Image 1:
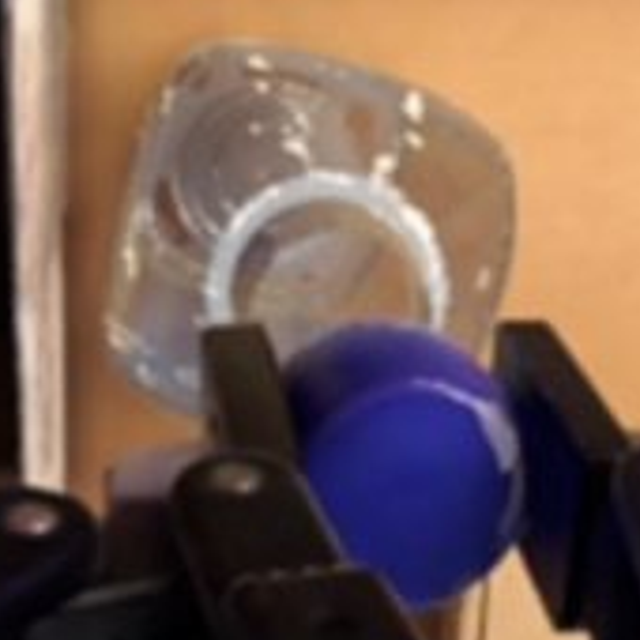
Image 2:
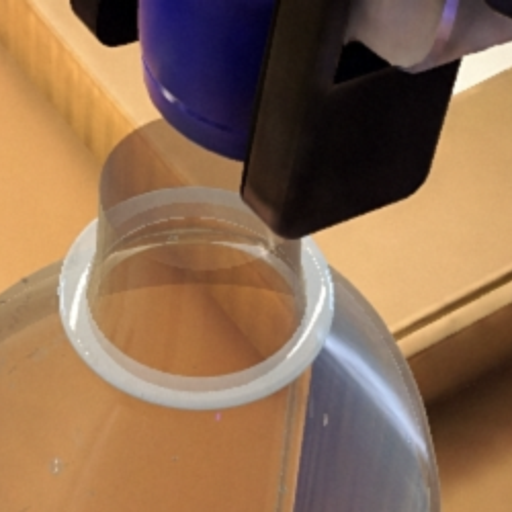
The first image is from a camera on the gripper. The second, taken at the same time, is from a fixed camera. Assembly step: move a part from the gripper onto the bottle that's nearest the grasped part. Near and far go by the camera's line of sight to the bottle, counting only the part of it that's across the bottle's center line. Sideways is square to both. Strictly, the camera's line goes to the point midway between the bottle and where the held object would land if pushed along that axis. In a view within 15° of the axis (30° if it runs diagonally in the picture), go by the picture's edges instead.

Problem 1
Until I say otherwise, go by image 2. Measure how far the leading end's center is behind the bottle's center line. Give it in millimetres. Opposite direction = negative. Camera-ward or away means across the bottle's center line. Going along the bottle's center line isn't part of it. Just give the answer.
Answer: 9.8
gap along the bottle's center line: 7.5 mm
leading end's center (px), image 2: x=274, y=81
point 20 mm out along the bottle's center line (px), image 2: x=207, y=56
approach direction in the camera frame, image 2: [-0.07, 0.50, 0.86]
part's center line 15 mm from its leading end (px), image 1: x=399, y=478
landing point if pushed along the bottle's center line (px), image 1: x=365, y=414
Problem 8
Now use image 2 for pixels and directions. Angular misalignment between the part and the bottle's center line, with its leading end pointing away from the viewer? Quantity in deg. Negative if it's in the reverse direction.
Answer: -5.7
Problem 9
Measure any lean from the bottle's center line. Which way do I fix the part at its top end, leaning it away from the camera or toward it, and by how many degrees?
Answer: Toward the camera, 5.7°
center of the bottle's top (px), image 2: x=202, y=188
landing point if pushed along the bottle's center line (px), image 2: x=270, y=128
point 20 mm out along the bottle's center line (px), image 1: x=359, y=362
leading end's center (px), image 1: x=373, y=431
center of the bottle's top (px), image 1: x=341, y=323
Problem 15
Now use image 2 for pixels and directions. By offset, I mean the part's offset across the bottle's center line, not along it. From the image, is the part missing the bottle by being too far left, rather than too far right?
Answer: No
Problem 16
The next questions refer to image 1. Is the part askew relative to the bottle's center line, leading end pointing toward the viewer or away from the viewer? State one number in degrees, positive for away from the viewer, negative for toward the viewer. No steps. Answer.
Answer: -5.3
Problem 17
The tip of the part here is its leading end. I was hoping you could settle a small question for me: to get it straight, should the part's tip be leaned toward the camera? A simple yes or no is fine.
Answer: No
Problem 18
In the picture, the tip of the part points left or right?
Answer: left
